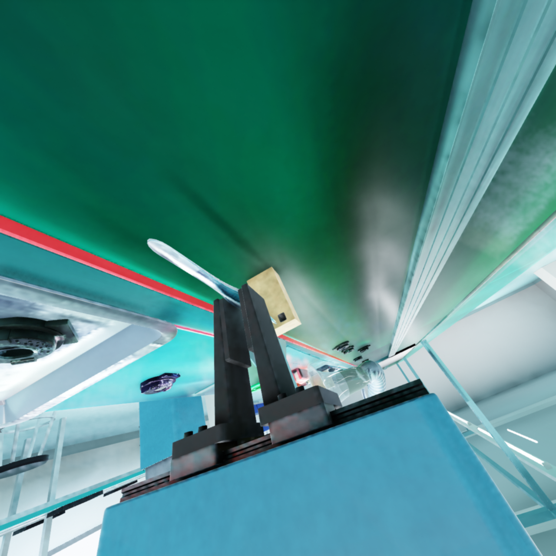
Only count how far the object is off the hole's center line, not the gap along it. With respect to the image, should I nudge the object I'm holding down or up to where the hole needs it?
up

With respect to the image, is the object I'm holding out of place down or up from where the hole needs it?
down

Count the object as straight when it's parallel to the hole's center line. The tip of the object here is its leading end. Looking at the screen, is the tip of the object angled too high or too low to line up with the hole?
Too low

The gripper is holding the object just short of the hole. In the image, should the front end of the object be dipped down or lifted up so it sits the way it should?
up

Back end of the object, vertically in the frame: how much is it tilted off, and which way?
3°, up

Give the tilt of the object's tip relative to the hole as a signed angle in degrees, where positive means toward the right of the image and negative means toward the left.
+4°

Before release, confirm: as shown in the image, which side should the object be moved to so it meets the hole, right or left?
Right

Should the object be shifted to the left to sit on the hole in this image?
No
